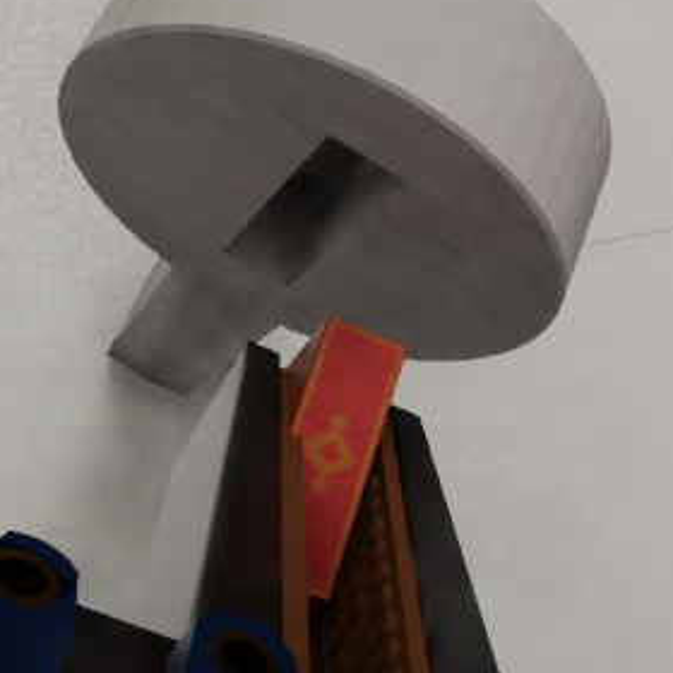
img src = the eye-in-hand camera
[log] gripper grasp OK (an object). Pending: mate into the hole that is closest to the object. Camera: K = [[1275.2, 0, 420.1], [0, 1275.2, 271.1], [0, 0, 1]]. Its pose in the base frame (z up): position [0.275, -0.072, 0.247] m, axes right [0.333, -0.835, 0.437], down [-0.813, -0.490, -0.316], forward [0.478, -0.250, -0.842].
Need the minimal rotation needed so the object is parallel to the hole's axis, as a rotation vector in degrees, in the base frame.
[0, 2, -5]

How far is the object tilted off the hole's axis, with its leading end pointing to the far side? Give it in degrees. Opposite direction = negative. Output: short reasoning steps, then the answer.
If it were straight, the object would be seen about 68° from end-on
It's seen about 70° from end-on
Its rear end leans 70 - 68 = 2° to the far side, so its leading end points to the near side
=> -2

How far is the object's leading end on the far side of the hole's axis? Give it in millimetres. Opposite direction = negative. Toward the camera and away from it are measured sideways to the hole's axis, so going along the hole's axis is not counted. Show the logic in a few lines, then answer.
Leading end at (323, 378), hole at (305, 220)
Gap along the axis ≈ 20.6 mm
Pushed straight in, it lands at (377, 255)
Its miss has a component of 2.0 px to the far side
Scale that way ≈ 3.37 px/mm
Offset = 2.0 / 3.37 = 0.6 mm
=> 0.6

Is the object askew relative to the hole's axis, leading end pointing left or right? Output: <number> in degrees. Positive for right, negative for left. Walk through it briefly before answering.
Leading end at (323, 378)
10 mm back along its center line: (300, 447)
If it were straight, that would be at (295, 443)
The difference has a component of 6.2 px right
At about 7.65 px/mm, that's 6.2 / 7.65 = 0.8 mm
Its rear end leans asin(0.8 / 10) = 5° that way, so its leading end points left
=> -5

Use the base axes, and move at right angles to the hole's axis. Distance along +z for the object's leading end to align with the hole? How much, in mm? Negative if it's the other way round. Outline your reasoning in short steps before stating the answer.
Move right ≈ -11.3 mm, along [0.00, -0.98, 0.21]
Move to the far side ≈ -0.6 mm, along [0.00, -0.21, -0.98]
z: -11.3 × 0.21 + -0.6 × -0.98 = -1.8 mm
=> -1.8

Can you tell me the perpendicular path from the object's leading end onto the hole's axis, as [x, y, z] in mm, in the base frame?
[0.0, 11.2, -1.8]

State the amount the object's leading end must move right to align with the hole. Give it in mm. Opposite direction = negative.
-11.3

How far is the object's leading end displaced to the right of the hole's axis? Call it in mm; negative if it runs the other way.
11.3

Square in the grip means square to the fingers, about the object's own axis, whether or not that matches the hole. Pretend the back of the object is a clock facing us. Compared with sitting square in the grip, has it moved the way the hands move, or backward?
It has moved backward, 8°.

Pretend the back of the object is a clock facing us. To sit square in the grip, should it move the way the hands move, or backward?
It should move the way the hands move, 8°.

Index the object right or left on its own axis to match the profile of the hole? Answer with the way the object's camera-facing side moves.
Right

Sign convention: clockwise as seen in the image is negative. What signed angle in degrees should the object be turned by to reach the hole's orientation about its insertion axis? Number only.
-7

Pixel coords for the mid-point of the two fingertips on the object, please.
(296, 457)

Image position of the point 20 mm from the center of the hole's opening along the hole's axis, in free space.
(248, 339)

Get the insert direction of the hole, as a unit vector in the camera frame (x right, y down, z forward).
[0.33, -0.81, 0.48]

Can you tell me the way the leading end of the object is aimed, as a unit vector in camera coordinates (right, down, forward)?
[0.27, -0.86, 0.43]
